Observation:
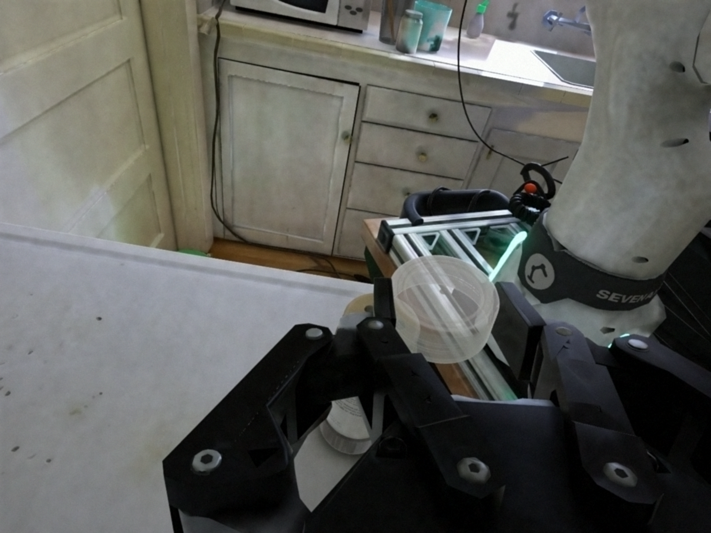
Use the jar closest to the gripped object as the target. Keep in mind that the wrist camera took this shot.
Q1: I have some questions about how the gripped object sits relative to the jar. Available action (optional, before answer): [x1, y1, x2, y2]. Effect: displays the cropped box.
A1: [260, 190, 560, 490]
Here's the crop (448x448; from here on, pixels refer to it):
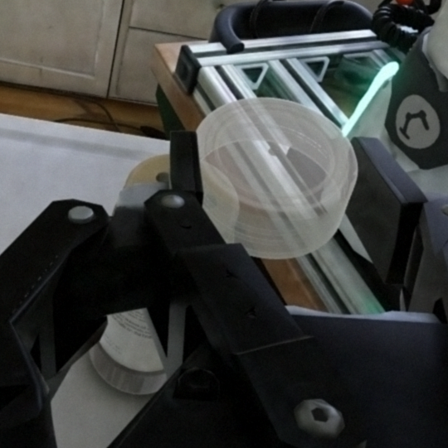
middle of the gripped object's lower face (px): [264, 193]
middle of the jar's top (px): [182, 194]
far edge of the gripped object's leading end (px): [278, 141]
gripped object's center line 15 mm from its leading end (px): [272, 158]
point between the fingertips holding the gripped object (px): [267, 160]
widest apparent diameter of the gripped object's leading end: 158 px
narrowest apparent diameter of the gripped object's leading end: 117 px
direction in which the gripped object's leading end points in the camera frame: [-0.01, 0.72, 0.69]
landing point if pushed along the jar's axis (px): [240, 248]
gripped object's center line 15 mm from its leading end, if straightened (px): [279, 156]
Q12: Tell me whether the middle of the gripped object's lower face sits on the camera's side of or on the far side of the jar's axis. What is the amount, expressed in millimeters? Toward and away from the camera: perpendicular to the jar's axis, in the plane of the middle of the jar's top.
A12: camera's side, 13.3 mm
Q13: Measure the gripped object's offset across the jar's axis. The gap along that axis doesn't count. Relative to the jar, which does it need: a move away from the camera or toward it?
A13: away
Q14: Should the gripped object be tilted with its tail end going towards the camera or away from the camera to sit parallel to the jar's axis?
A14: away
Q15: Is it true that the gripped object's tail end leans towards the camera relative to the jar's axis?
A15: yes
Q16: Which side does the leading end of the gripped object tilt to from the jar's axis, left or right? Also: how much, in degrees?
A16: right, 7°
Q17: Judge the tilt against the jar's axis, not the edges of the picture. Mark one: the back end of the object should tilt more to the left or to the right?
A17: right
